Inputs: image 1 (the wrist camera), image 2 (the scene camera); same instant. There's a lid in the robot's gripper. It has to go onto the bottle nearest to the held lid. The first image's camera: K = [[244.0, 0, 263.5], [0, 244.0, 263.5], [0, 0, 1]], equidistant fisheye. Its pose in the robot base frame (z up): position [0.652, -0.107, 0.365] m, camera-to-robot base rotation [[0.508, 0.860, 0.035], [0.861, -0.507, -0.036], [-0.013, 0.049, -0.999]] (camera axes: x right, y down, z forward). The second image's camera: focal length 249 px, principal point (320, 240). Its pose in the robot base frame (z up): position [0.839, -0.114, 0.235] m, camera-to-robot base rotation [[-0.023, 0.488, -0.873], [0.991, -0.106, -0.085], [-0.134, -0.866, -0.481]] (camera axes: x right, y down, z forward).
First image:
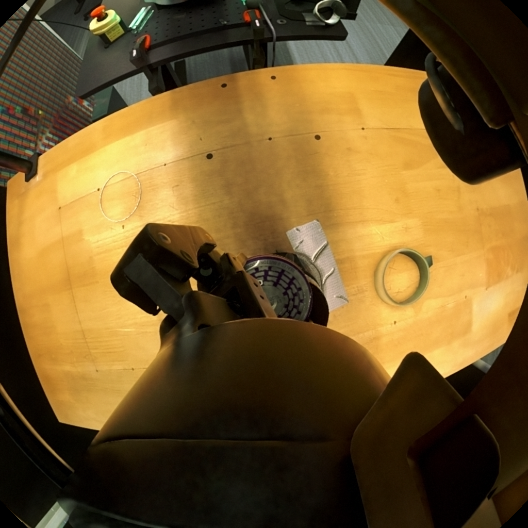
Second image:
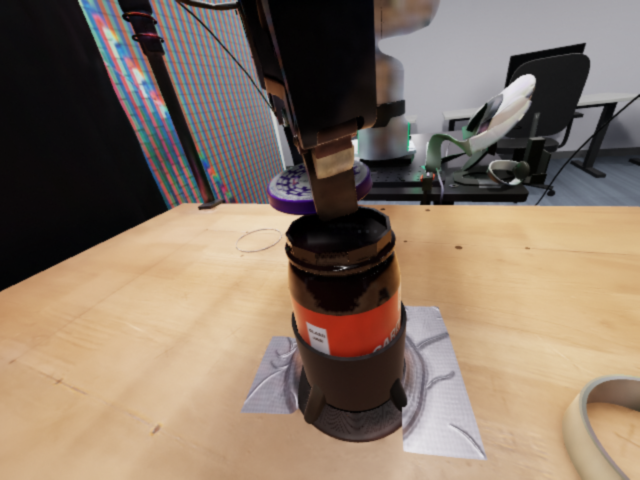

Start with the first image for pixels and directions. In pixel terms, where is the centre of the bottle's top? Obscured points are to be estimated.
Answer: (293, 318)

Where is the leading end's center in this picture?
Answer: (266, 298)

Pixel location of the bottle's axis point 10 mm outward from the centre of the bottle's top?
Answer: (294, 321)

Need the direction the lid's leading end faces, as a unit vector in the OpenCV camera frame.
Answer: [-0.02, -0.15, 0.99]

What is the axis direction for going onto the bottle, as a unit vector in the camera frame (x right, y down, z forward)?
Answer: [0.01, -0.05, 1.00]

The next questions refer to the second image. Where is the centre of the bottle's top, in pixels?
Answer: (337, 224)

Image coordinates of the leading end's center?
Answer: (319, 189)

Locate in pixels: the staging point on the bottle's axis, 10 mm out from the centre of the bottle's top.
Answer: (335, 208)

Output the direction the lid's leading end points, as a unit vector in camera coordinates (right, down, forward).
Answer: [0.16, 0.81, 0.57]

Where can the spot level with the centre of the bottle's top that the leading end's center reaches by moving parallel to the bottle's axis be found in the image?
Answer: (322, 208)

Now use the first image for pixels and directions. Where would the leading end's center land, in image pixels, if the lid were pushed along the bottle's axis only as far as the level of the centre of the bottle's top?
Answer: (266, 295)

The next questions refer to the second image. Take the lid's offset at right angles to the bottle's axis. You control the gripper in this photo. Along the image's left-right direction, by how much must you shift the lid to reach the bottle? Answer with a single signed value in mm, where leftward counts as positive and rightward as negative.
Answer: -7.9 mm

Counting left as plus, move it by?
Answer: -7.9 mm

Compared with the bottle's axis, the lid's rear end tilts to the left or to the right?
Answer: left

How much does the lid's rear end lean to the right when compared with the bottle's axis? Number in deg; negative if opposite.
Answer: -1.9

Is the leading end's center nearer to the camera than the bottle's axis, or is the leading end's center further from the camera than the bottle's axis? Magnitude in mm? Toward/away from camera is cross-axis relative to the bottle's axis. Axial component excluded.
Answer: 27.8 mm further

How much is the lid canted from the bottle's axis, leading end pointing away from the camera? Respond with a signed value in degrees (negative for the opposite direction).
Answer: +6.0

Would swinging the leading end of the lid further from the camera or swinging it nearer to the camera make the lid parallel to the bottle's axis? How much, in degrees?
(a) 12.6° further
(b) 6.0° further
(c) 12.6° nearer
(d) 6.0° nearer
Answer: d

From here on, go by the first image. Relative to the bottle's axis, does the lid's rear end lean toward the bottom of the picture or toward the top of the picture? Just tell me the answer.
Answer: down
